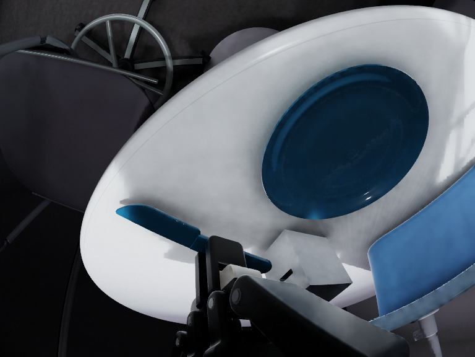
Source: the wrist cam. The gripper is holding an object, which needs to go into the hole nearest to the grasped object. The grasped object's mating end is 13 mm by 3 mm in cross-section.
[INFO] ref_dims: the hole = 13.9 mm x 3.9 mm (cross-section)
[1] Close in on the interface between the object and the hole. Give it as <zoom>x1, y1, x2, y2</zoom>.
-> <zoom>220, 210, 320, 310</zoom>
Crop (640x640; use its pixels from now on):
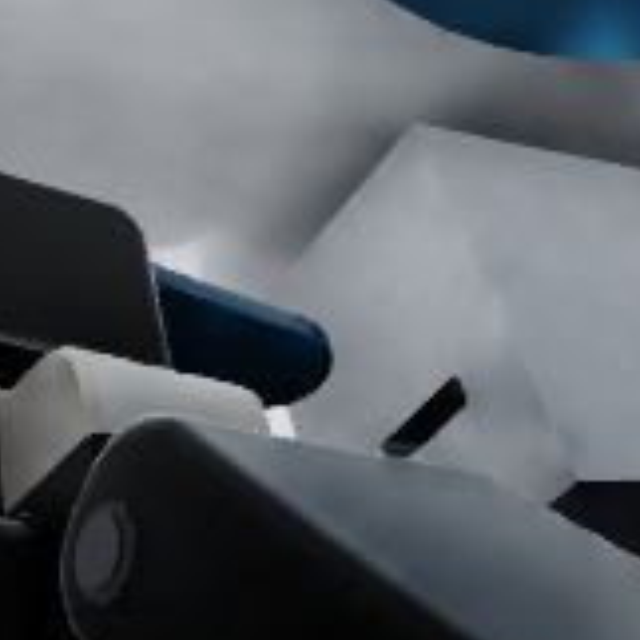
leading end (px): x=319, y=379
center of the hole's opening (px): x=423, y=424
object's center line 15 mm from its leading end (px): x=201, y=339
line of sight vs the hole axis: 48.1°
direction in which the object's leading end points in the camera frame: [0.85, 0.45, 0.28]
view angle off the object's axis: 56.1°
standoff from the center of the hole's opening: 9.8 mm
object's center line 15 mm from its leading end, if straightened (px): x=200, y=367
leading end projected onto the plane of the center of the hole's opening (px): x=389, y=384
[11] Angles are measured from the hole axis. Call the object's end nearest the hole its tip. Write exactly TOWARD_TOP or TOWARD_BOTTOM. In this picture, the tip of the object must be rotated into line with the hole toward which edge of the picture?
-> TOWARD_TOP
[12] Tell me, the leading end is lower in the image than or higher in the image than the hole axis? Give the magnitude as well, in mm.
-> higher, 4.2 mm
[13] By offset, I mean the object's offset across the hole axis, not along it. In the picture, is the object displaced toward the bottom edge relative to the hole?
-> No
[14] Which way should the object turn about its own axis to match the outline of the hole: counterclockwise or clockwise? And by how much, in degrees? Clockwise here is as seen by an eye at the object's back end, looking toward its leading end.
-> clockwise, 2.4°
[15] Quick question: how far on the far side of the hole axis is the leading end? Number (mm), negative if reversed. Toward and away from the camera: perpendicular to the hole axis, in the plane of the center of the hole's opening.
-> 6.1
